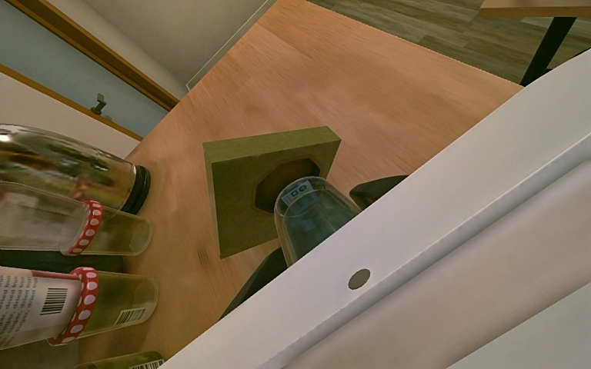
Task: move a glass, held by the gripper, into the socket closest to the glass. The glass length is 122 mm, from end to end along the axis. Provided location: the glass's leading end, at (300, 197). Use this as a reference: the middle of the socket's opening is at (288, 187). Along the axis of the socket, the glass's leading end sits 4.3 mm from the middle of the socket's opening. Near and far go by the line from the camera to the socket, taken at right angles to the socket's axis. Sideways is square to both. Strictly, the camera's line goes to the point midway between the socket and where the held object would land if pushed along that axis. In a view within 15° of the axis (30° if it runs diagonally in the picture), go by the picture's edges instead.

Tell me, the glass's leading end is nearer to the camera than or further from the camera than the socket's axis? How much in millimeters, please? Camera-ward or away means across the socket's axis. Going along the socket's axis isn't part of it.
15.9 mm further
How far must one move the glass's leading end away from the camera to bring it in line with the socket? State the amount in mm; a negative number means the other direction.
-15.9
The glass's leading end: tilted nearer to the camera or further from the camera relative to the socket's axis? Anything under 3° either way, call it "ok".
further
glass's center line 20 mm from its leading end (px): (311, 214)
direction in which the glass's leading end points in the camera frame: [-0.44, -0.64, 0.62]
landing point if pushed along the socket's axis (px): (297, 194)
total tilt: 5°
